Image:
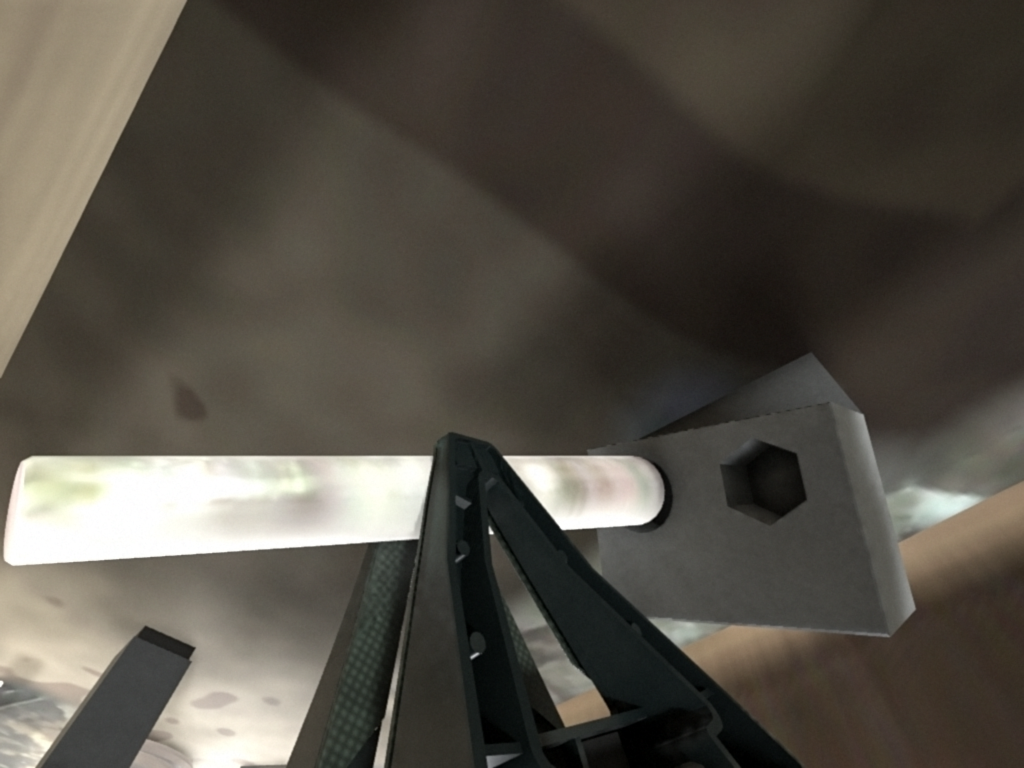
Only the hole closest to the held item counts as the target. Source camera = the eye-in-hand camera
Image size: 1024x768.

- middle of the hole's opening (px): [638, 494]
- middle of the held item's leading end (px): [633, 490]
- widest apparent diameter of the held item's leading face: 69 px
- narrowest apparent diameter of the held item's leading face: 60 px
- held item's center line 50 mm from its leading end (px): [547, 492]
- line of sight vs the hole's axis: 31 degrees
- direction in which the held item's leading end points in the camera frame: [0.66, 0.14, 0.74]
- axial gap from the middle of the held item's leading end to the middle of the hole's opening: 2 mm
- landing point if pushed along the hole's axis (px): [637, 489]
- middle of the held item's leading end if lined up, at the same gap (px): [634, 494]
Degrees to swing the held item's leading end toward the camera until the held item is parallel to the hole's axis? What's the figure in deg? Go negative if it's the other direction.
4
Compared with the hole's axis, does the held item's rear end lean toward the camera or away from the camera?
toward
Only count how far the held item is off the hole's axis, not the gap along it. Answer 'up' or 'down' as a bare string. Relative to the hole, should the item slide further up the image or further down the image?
down
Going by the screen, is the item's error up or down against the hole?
The error is up on the screen.
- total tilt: 4 degrees
